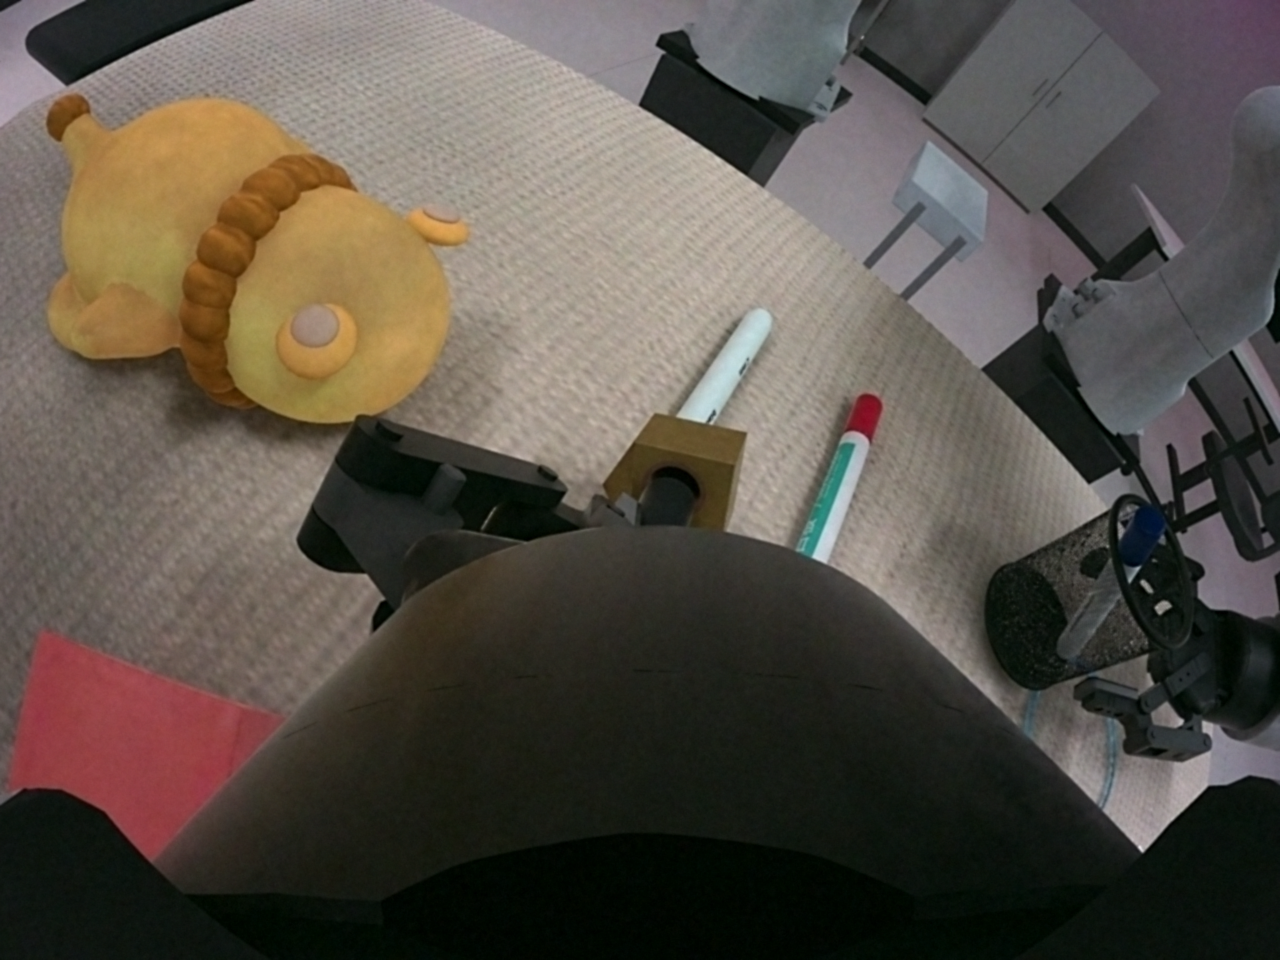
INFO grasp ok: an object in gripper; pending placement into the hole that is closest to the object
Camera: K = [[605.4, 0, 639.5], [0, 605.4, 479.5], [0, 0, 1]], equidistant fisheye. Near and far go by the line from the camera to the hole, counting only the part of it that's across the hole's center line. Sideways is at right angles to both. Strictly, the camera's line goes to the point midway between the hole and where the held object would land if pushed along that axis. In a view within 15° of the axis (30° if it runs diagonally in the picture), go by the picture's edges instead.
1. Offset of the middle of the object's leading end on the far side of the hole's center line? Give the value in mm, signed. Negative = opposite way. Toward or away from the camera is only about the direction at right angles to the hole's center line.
0
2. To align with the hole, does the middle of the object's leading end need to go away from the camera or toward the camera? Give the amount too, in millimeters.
0 mm
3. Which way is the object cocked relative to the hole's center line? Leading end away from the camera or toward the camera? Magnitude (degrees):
Away, 1.8 deg
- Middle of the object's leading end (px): x=669, y=499
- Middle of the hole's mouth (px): x=673, y=490
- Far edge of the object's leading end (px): x=659, y=517
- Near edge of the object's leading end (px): x=679, y=479
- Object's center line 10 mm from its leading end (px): x=662, y=515
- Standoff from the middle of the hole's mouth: 5 mm
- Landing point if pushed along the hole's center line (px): x=673, y=491
